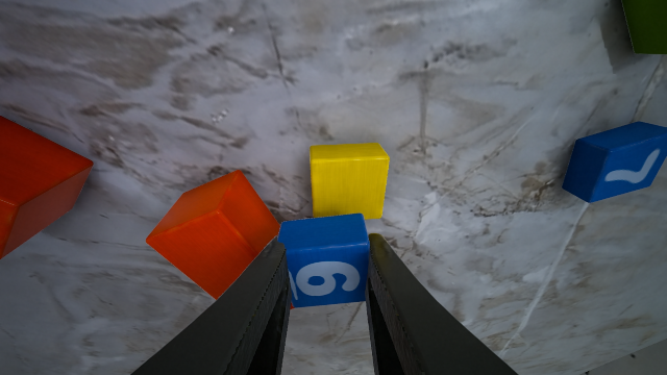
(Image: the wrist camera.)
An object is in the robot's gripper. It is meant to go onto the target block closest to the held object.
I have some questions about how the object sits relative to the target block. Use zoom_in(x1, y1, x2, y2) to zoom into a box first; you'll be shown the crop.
zoom_in(210, 100, 430, 320)
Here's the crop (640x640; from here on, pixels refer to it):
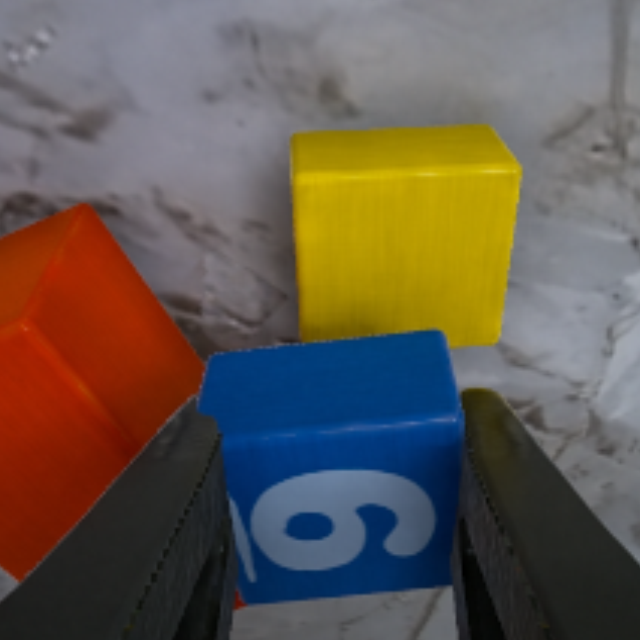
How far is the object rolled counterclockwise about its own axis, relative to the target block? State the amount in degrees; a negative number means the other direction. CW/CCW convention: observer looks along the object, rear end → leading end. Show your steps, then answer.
Across its leading end, its midline runs from (232, 434) to (450, 410)
Matched to the target block, that would run from (230, 424) to (450, 420)
So it's rolled about 7° counterclockwise
=> 7
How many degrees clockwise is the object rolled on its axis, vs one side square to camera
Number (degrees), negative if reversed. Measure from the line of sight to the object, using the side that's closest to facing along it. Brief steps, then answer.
Across its leading end, its midline runs from (232, 434) to (450, 410)
Square to the camera, that would run from (229, 423) to (450, 421)
So it's rolled about 8° counterclockwise
=> -8
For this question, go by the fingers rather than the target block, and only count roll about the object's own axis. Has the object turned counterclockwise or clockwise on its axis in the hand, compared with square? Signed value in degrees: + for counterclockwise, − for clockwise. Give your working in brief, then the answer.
Across its leading end, its midline runs from (232, 434) to (450, 410)
Square in the fingers, that would run from (230, 424) to (450, 420)
So it's rolled about 7° counterclockwise
=> 7
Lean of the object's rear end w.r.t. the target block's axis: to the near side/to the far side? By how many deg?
Near side, 1°
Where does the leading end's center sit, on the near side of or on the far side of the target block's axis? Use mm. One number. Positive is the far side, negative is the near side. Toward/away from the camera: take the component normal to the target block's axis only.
12.6
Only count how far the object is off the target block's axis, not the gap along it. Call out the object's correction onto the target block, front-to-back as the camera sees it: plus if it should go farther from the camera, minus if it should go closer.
-12.6 mm
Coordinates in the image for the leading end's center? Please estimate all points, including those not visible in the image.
(340, 422)
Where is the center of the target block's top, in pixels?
(406, 270)
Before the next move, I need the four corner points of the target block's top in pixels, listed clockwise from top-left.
(291, 177), (526, 166), (501, 347), (302, 361)
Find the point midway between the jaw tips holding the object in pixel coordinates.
(338, 422)
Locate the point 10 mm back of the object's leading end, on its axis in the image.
(341, 487)
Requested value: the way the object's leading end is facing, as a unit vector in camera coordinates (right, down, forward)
[-0.03, -0.52, 0.85]
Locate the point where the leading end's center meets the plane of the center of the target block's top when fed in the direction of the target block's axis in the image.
(333, 360)
